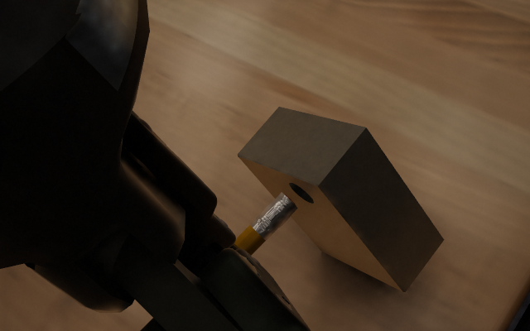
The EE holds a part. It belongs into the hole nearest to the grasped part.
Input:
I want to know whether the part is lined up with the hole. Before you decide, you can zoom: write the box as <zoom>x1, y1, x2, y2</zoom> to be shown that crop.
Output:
<zoom>220, 160, 340, 280</zoom>
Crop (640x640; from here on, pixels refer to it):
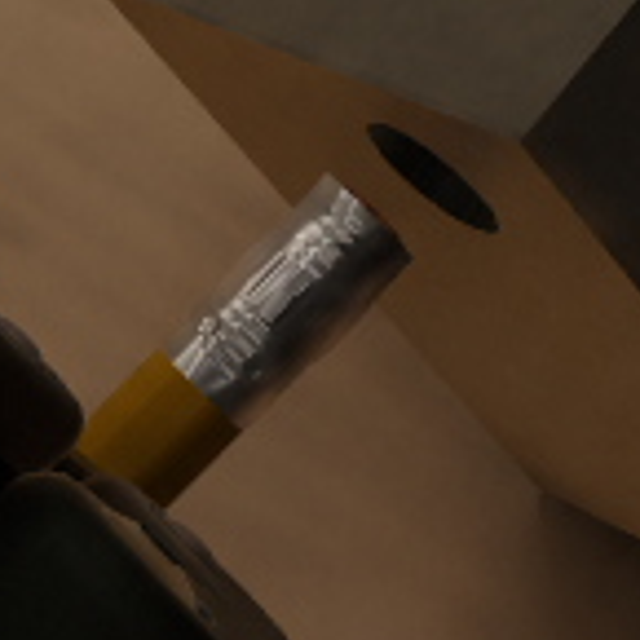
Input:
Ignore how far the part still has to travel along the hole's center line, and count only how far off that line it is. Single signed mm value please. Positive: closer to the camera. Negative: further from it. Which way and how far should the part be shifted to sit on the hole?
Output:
-3.5
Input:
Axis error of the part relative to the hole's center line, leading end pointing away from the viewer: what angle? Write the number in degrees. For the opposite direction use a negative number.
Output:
-12
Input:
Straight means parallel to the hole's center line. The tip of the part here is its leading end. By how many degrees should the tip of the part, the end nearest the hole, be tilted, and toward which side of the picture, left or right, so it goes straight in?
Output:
5° to the left
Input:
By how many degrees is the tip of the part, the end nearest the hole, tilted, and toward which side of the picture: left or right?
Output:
5° to the right
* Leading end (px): [376, 210]
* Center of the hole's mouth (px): [432, 178]
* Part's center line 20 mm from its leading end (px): [150, 437]
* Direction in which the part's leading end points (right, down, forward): [0.70, -0.71, 0.03]
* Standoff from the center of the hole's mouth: 0.0048 m
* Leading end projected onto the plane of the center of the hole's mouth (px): [423, 153]
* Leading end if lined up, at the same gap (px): [385, 234]
